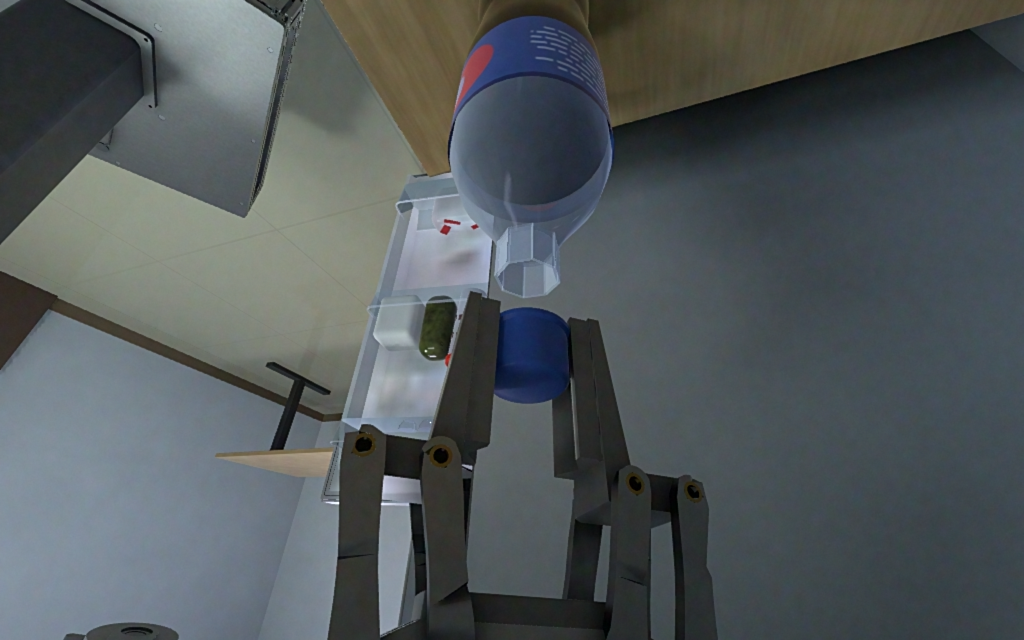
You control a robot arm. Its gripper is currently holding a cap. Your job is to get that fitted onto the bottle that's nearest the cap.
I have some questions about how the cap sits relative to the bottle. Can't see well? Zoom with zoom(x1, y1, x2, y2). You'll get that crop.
zoom(420, 230, 620, 430)
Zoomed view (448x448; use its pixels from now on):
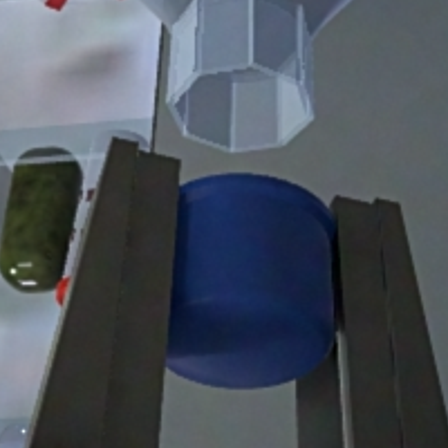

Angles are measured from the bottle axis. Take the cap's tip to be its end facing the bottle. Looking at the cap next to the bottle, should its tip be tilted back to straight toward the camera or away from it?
Its tip should be tilted back toward the camera.

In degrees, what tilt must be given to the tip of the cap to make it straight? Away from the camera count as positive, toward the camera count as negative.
-8°

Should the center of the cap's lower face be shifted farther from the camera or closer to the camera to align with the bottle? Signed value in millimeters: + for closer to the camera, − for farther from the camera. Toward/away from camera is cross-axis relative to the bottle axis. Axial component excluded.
3.9

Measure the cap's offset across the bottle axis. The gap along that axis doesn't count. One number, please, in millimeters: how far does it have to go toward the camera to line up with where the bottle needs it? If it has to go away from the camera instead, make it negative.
+3.9 mm

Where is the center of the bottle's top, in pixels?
(241, 111)

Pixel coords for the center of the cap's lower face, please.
(240, 235)

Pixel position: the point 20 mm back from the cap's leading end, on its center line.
(238, 334)

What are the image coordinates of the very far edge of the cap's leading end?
(239, 288)

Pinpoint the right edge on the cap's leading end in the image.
(336, 237)

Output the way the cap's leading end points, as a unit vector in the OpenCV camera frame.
[0.04, -0.78, 0.63]

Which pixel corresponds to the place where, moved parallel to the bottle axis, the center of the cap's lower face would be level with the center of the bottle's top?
(242, 123)
